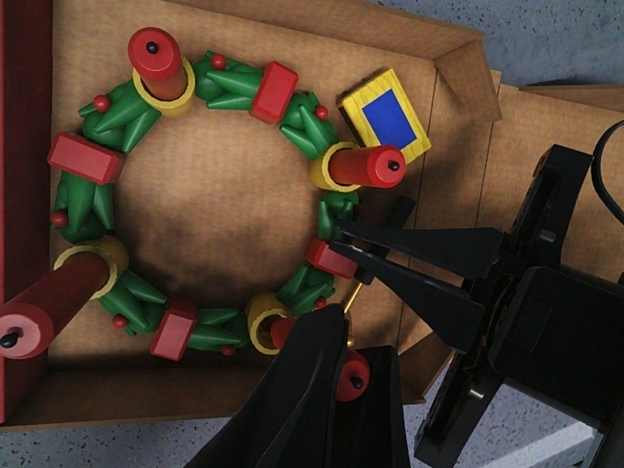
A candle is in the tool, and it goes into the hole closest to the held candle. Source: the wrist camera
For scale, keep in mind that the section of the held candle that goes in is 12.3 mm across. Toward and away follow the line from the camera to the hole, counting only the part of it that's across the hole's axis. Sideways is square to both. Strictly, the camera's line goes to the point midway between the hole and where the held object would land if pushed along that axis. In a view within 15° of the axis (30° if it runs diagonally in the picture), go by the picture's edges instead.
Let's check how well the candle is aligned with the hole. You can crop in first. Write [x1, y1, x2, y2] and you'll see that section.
[230, 290, 330, 390]
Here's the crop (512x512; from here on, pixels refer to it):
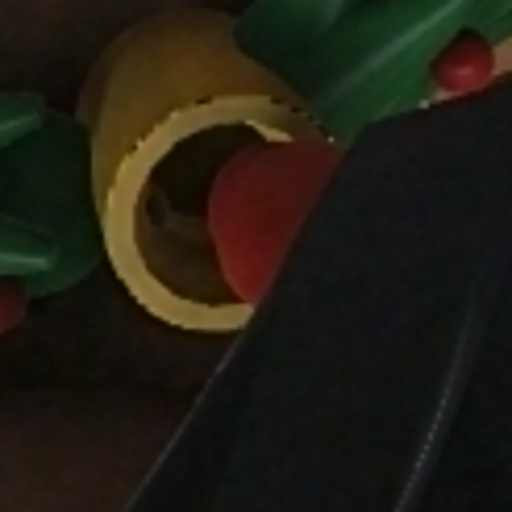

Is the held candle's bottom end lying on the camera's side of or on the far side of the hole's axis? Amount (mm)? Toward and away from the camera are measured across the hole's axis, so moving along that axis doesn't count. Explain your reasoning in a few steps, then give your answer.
Leading end at (264, 201), hole at (230, 214)
Gap along the axis ≈ 3.7 mm
Pushed straight in, it lands at (257, 186)
Its miss has a component of 13.4 px towards the camera
Scale that way ≈ 9.55 px/mm
Offset = 13.4 / 9.55 = 1.4 mm
So: Camera's side, 1.4 mm

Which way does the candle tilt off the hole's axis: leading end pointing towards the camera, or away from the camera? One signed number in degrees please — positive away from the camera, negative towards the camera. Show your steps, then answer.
Leading end at (264, 201)
10 mm back along its center line: (300, 226)
If it were straight, that would be at (286, 246)
The difference has a component of 9.8 px towards the camera
At about 10.16 px/mm, that's 9.8 / 10.16 = 1.0 mm
Its rear end leans asin(1.0 / 10) = 6° that way, so its leading end points away from the camera
So: 6

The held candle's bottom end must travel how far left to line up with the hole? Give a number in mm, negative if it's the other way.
3.4

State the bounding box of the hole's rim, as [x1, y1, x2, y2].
[134, 123, 324, 305]

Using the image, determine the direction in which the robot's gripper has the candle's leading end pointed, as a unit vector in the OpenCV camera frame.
[-0.39, 0.00, 0.92]

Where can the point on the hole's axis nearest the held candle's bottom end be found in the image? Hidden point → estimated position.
(237, 230)
